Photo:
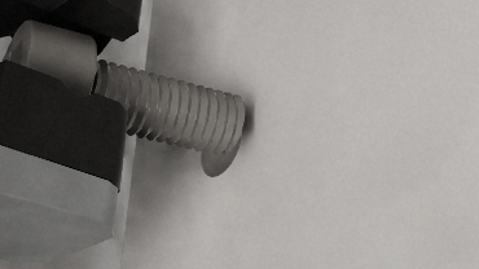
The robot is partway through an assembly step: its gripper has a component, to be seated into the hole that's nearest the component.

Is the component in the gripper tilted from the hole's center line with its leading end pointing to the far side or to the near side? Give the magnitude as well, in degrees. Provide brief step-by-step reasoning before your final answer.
Leading end at [230, 126]
20 mm back along its center line: [79, 88]
If it were straight, that would be at [92, 78]
The difference has a component of 11.0 px to the far side
At about 3.53 px/mm, that's 11.0 / 3.53 = 3.1 mm
Its rear end leans asin(3.1 / 20) = 9° that way, so its leading end points to the near side
Answer: 9° to the near side
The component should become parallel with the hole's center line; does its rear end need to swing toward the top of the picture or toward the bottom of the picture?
Up
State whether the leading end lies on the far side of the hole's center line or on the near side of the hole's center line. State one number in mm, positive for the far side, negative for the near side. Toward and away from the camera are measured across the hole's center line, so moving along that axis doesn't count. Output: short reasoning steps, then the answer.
Leading end at [230, 126], hole at [220, 143]
Gap along the axis ≈ 2.2 mm
Pushed straight in, it lands at [243, 130]
Its miss has a component of 17.5 px to the near side
Scale that way ≈ 3.97 px/mm
Offset = 17.5 / 3.97 = 4.4 mm
Answer: -4.4
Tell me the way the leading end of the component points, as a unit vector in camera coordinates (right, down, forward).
[0.81, 0.28, 0.52]
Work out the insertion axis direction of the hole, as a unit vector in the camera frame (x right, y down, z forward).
[0.69, 0.35, 0.64]
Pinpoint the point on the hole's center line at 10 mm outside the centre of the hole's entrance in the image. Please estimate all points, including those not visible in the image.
[156, 122]
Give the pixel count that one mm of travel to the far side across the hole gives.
3.9
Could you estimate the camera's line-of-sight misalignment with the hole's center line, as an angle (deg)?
59
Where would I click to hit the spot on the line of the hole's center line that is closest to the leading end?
[207, 138]
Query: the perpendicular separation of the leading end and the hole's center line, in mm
5.1
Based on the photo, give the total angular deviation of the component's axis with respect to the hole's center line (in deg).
10
